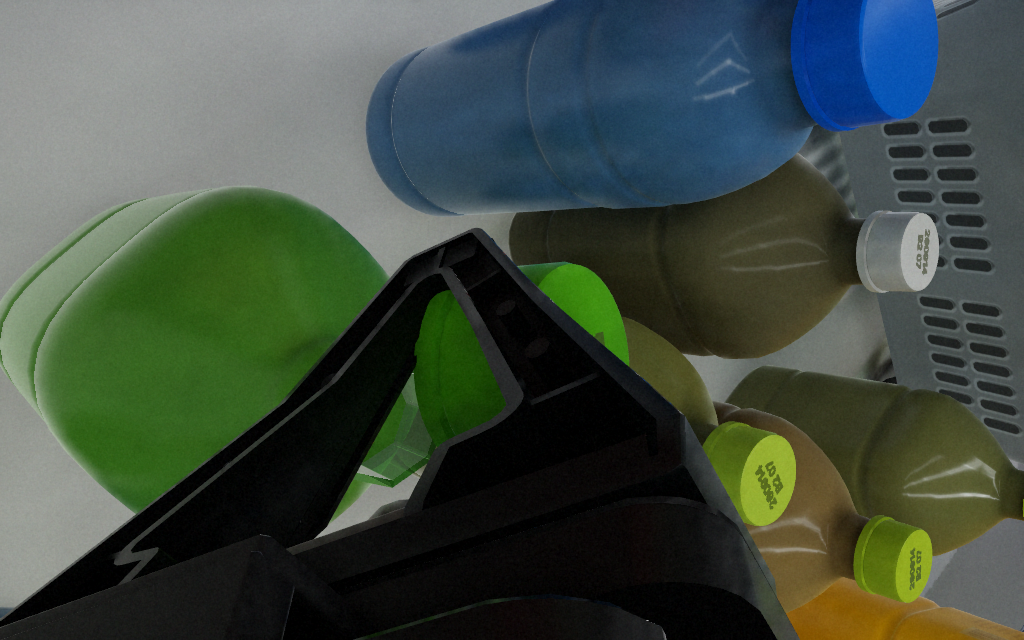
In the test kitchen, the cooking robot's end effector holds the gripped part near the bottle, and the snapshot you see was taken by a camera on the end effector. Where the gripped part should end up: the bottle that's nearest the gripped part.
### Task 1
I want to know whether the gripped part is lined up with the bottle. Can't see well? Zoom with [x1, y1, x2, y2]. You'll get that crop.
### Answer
[200, 30, 640, 470]
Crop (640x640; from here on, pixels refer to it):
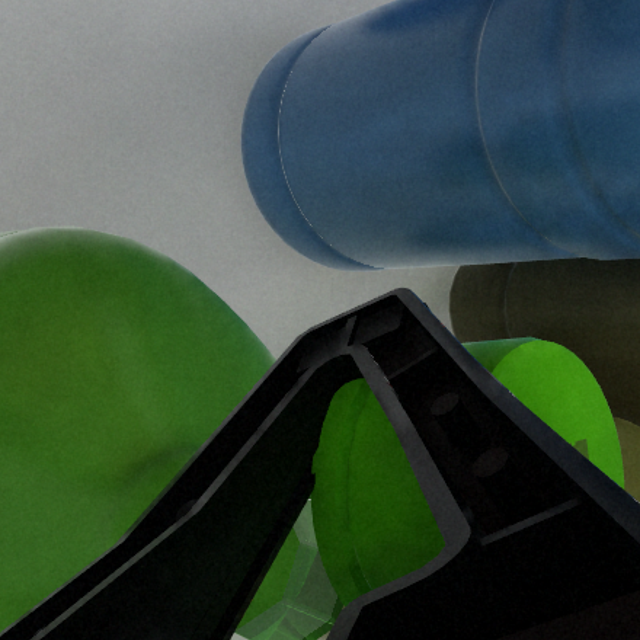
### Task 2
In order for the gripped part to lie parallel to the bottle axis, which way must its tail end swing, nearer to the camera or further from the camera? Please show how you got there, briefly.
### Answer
Leading end at [415, 492]
10 mm back along its center line: [490, 490]
If it were straight, that would be at [471, 504]
The difference has a component of 17.1 px further from the camera
At about 7.59 px/mm, that's 17.1 / 7.59 = 2.3 mm
Its tail end leans asin(2.3 / 10) = 13° that way, so its leading end points nearer to the camera
=> nearer
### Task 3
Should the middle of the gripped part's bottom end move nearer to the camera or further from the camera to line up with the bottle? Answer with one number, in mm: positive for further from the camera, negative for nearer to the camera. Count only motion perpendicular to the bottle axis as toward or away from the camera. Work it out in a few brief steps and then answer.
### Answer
Leading end at [415, 492], bottle at [275, 571]
Gap along the axis ≈ 34.4 mm
Pushed straight on, it lands at [265, 459]
Its miss has a component of 42.9 px nearer to the camera
Scale that way ≈ 6.59 px/mm
Offset = 42.9 / 6.59 = 6.5 mm
=> 6.5
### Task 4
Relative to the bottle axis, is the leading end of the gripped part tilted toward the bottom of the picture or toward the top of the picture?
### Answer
down
